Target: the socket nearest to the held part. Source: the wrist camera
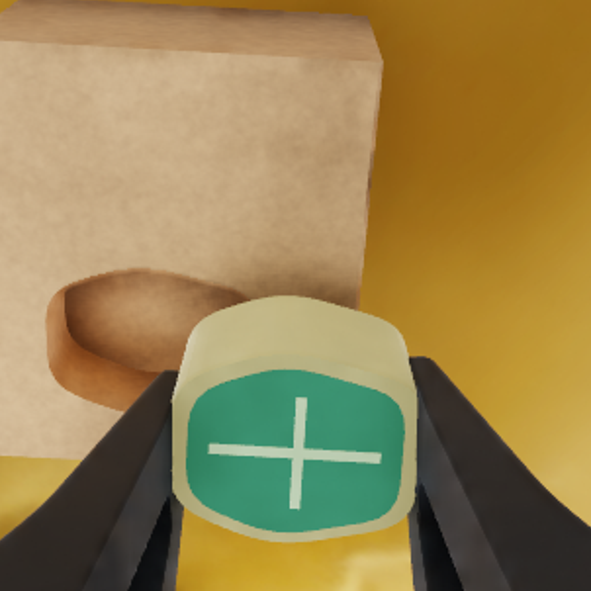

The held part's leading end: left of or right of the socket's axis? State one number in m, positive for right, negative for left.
0.0204

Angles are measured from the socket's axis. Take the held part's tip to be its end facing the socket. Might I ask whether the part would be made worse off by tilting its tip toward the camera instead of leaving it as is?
No

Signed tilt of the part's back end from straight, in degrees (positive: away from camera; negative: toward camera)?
-10°
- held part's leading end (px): [294, 381]
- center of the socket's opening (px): [152, 344]
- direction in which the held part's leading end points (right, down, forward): [0.01, -0.15, 0.99]
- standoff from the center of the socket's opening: 0.0075 m
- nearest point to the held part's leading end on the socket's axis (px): [143, 379]
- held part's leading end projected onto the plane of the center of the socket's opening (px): [294, 347]
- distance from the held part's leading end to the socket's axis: 0.0205 m
